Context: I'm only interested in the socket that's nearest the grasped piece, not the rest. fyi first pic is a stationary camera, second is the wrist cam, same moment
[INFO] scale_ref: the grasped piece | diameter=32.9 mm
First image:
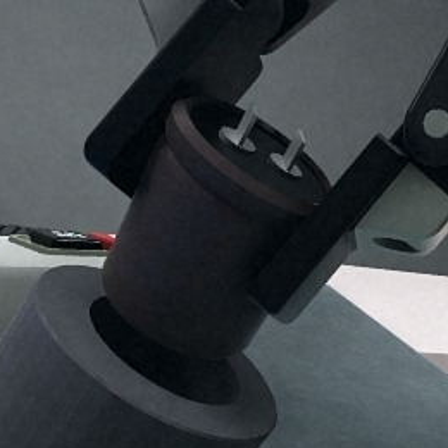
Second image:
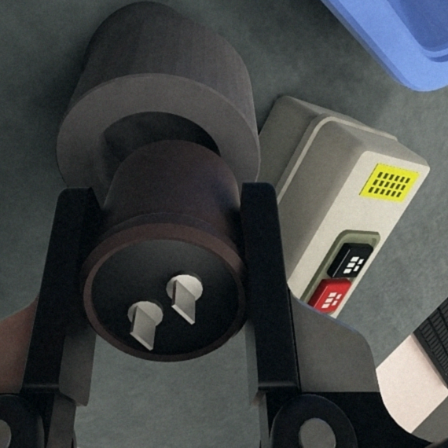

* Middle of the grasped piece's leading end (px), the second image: (174, 195)
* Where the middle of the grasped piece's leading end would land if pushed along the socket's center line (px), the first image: (161, 332)
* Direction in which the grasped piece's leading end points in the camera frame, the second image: [0.02, -0.41, 0.91]

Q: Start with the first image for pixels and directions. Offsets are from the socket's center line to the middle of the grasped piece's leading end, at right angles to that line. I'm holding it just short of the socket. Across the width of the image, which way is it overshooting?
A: To the left.

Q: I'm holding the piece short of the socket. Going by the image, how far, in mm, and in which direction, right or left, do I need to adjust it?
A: 3.4 mm, right
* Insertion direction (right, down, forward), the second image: [0.03, -0.61, 0.79]
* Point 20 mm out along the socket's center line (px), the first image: (222, 277)
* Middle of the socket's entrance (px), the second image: (157, 165)

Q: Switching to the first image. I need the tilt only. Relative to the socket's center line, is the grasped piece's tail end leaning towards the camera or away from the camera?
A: Towards

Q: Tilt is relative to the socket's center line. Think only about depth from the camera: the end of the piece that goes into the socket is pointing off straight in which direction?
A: Away from the camera
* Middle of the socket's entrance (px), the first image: (170, 349)
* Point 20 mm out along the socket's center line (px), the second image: (150, 220)
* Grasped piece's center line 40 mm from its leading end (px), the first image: (266, 146)
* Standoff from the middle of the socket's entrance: 7.5 mm
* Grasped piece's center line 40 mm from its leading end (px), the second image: (164, 307)

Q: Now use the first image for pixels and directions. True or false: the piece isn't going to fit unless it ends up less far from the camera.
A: True
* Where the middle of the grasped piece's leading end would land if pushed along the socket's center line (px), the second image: (176, 176)
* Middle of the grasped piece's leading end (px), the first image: (180, 306)

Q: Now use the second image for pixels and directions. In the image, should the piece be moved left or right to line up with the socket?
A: Left

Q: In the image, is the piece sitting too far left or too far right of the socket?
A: Right
